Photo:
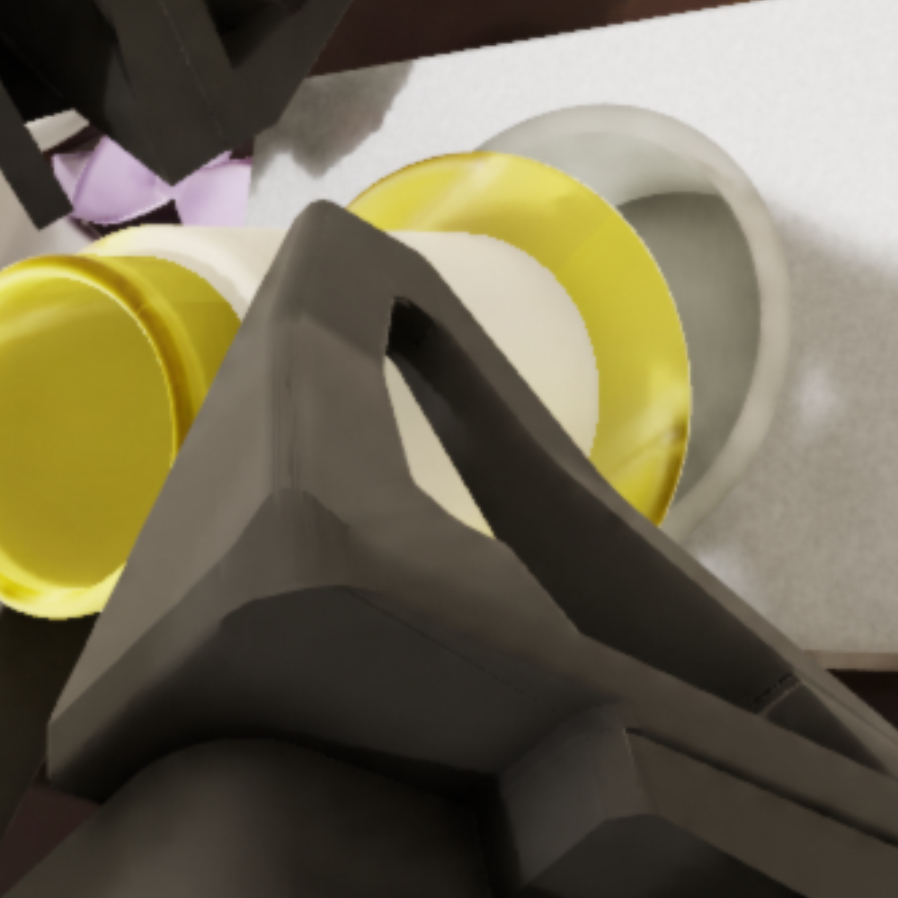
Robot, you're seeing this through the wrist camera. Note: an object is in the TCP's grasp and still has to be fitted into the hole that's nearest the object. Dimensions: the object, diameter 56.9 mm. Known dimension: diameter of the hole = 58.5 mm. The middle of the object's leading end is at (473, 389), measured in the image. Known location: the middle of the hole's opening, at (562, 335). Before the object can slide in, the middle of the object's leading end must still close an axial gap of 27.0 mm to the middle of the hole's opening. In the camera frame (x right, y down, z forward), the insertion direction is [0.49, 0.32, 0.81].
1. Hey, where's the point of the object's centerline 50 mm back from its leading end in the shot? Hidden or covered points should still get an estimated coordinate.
(193, 418)

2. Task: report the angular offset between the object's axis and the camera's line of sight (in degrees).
31°

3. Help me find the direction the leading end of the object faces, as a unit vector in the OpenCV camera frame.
[0.47, 0.08, 0.88]

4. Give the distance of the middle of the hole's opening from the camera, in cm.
22.9 cm

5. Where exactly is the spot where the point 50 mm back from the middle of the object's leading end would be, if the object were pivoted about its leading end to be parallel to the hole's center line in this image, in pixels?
(190, 286)

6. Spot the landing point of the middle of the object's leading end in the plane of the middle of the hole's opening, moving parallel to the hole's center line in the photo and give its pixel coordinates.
(583, 429)

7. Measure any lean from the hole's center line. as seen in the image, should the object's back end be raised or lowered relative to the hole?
it should be raised.

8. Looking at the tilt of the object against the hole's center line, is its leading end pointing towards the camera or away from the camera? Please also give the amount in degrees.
away, 7°

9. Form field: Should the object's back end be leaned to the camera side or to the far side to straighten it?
The back end should be leaned 7° to the far side.

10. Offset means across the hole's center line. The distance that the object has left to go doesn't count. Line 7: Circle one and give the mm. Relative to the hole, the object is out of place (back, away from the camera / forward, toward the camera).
Forward, toward the camera, 8.6 mm

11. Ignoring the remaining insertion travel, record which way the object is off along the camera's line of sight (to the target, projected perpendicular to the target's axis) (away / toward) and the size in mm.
Toward, 8.6 mm
